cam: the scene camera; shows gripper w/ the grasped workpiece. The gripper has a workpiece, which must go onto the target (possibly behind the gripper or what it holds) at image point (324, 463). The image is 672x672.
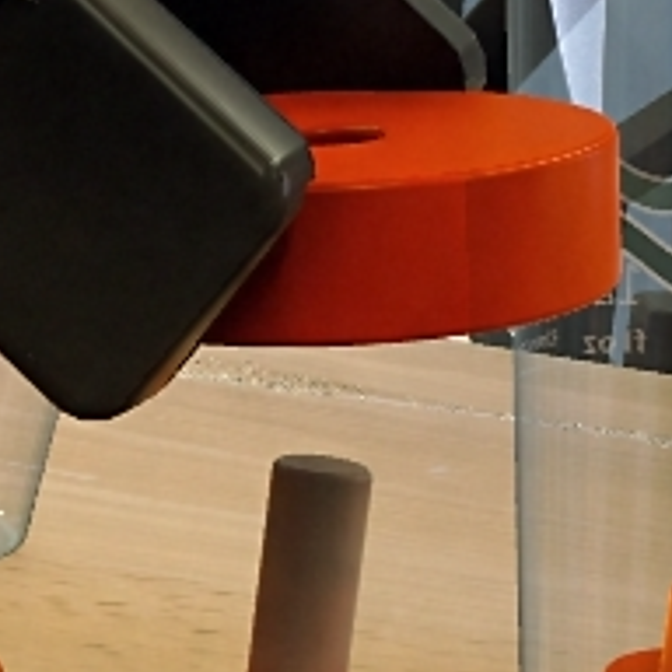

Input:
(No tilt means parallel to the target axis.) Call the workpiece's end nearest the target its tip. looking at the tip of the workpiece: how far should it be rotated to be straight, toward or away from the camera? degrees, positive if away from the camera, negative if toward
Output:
-2.4°
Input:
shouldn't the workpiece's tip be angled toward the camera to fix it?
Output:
yes
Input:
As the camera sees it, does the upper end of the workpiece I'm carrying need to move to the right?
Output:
Yes
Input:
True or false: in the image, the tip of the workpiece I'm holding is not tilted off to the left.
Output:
True
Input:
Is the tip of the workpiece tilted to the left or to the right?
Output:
The tip is tilted to the right.
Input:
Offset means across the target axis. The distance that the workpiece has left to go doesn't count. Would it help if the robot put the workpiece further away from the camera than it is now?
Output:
Yes
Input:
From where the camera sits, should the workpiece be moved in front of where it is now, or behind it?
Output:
behind
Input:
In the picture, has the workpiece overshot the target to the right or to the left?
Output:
It has overshot to the left.
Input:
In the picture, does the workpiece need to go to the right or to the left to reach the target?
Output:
It needs to go to the right.
